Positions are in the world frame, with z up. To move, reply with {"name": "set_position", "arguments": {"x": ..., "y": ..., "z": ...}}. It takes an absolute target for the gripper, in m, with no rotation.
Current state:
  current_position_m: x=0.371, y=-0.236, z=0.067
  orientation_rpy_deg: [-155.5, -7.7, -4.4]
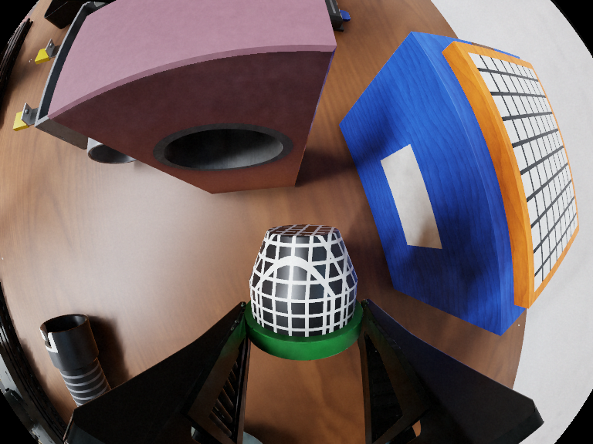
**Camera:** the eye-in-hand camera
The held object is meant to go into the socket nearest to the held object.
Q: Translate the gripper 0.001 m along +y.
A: {"name": "set_position", "arguments": {"x": 0.371, "y": -0.235, "z": 0.067}}

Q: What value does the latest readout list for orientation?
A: [-155.5, -7.7, -4.4]
